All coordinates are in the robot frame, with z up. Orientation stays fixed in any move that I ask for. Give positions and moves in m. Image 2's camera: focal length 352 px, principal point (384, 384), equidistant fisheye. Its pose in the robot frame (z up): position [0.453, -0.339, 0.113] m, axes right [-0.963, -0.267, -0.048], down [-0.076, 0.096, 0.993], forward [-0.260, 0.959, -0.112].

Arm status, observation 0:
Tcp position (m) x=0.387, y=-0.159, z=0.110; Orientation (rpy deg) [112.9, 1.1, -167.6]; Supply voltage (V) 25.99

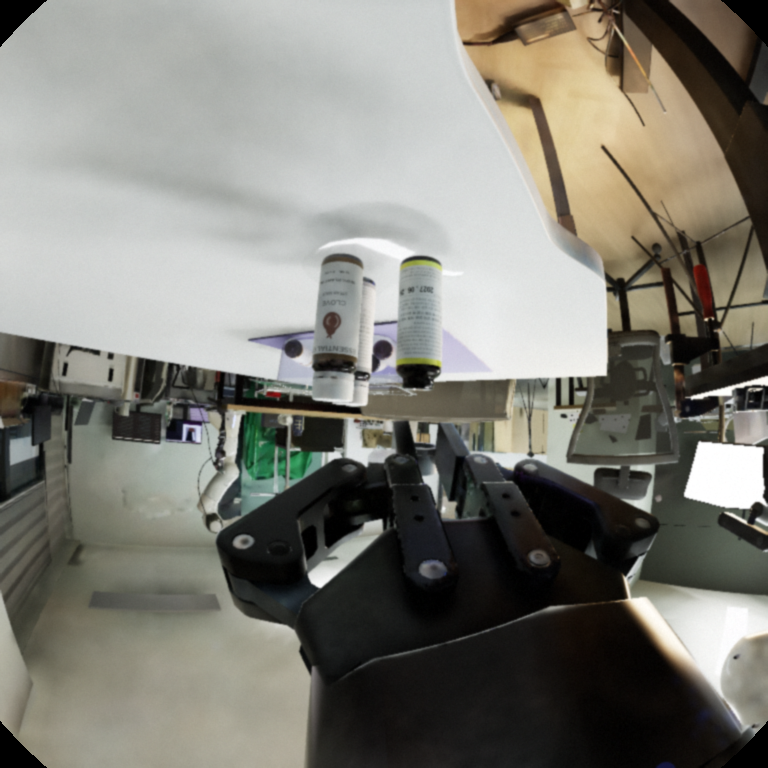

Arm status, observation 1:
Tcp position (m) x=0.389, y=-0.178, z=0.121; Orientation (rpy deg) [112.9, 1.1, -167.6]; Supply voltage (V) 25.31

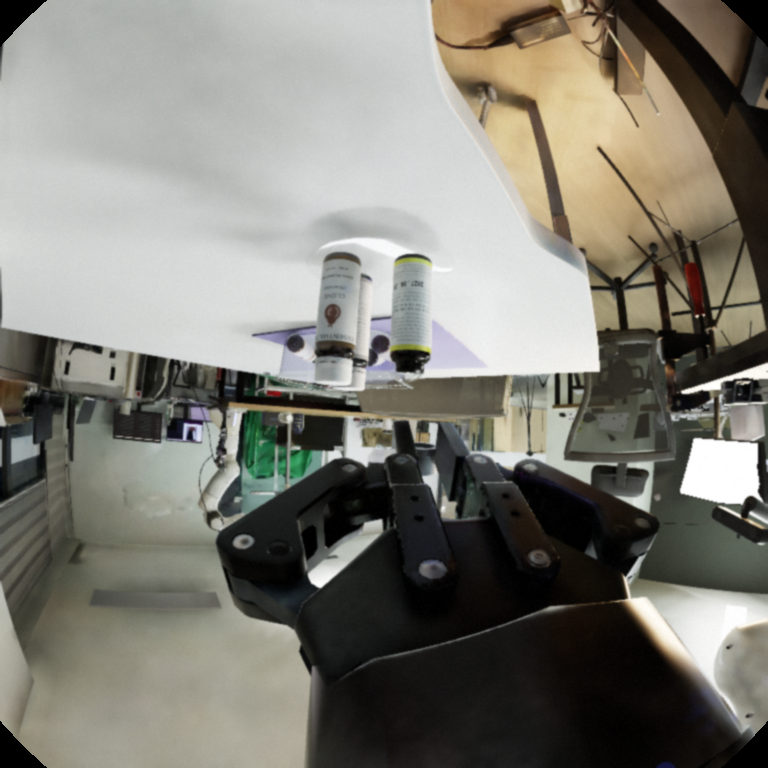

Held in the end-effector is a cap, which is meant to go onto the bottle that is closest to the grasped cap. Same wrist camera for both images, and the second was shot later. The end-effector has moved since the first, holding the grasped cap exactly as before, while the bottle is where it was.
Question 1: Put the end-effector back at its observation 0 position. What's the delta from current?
x=-0.002, y=0.019, z=-0.011

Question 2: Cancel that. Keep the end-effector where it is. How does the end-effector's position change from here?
x=0.000, y=0.000, z=0.000
